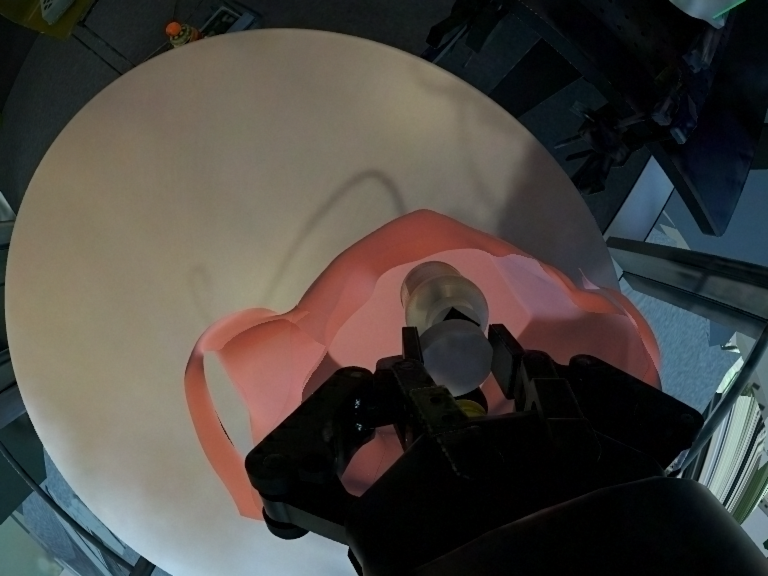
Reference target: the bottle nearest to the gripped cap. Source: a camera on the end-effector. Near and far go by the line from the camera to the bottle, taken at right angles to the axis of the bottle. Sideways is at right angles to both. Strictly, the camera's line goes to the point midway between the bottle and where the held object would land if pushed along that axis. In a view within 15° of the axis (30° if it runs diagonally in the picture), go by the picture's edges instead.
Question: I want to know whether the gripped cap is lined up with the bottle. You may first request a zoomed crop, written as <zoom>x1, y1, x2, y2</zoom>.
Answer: <zoom>370, 260, 530, 420</zoom>
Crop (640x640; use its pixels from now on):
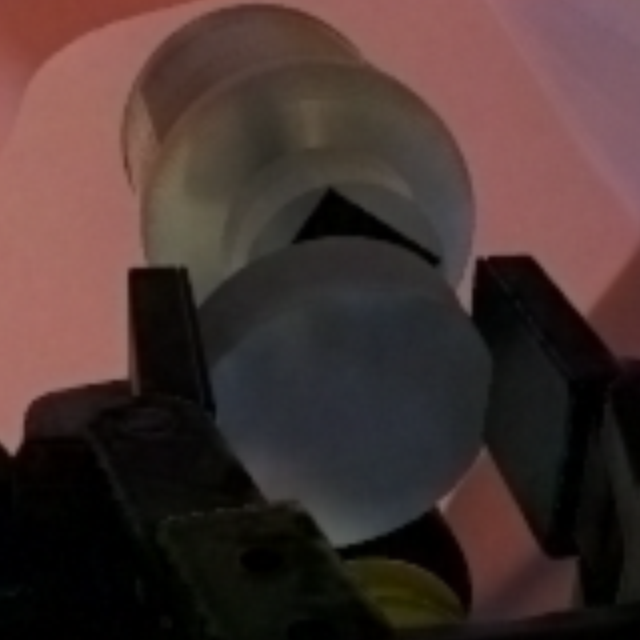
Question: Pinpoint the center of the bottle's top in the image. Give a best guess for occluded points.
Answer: [345, 282]
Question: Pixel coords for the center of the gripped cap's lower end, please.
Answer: [321, 371]
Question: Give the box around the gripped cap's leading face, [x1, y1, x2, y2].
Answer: [169, 236, 466, 490]
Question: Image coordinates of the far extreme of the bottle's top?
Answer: [389, 365]
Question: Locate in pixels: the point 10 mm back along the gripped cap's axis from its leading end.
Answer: [340, 418]
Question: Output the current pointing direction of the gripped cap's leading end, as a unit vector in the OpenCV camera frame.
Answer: [-0.07, -0.40, 0.91]
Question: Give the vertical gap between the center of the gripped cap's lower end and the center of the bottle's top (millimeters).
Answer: 27.3
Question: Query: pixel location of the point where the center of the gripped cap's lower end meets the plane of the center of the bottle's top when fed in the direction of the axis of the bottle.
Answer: [285, 295]
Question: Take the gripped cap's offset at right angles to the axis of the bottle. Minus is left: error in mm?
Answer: -8.5 mm
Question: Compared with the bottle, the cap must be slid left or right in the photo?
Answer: Right
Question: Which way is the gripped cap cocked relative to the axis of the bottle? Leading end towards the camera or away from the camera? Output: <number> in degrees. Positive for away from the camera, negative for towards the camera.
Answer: -11
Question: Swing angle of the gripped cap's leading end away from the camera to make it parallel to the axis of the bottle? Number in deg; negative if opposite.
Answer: +11
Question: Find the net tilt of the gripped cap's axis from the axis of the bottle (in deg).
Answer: 11
